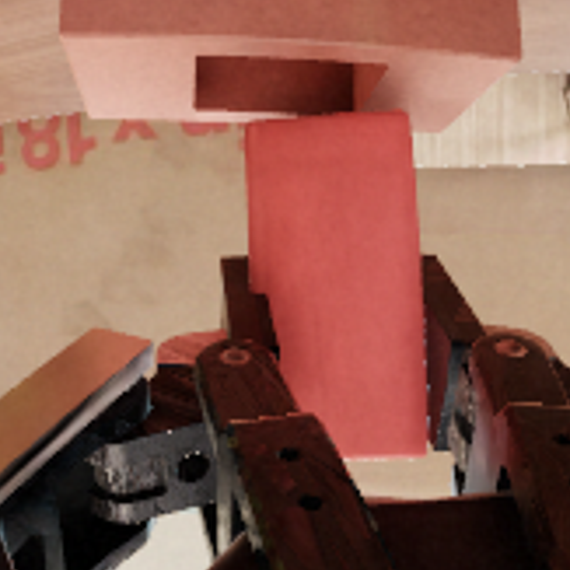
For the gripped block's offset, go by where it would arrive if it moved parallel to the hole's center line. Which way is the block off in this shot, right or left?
It's off to the right.

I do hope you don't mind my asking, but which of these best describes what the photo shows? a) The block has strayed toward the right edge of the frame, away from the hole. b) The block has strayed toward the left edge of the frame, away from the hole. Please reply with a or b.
a

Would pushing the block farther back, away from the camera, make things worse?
Yes

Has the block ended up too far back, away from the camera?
Yes

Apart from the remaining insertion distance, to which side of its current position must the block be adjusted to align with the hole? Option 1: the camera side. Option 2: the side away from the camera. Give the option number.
1

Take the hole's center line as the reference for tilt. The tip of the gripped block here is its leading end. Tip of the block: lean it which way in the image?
Right

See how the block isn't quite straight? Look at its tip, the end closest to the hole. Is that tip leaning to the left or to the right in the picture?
Left

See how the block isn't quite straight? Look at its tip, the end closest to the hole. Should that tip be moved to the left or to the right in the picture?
Right
